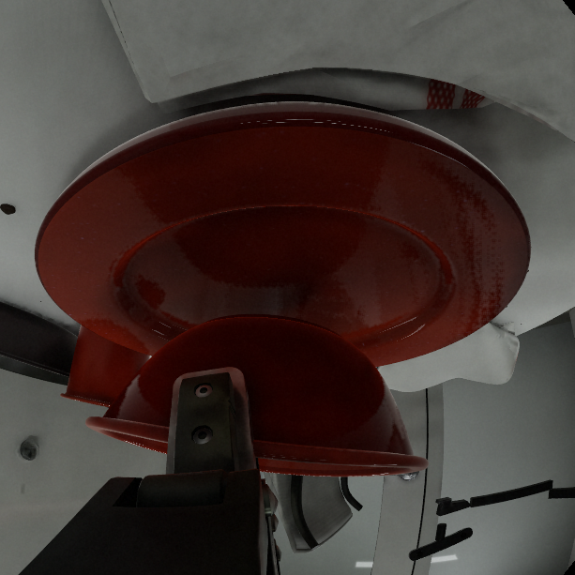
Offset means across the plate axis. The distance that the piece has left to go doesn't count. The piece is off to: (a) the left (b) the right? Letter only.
a

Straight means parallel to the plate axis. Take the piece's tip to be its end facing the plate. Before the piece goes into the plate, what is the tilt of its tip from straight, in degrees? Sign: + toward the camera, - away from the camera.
-10°

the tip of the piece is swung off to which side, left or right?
right

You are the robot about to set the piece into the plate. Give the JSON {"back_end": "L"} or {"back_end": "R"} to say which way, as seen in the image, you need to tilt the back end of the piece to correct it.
{"back_end": "R"}

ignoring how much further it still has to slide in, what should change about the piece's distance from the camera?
make it closer
